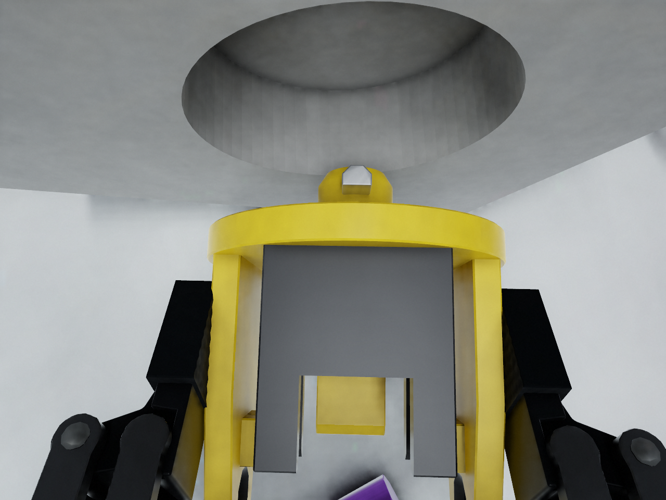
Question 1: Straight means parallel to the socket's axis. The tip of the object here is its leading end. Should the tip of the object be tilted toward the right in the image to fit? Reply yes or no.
no
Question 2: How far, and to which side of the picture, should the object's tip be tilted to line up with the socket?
4° to the left
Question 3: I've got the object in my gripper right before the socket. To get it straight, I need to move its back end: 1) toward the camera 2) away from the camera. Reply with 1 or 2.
1
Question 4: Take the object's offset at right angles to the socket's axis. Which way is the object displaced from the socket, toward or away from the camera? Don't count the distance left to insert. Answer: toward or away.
away
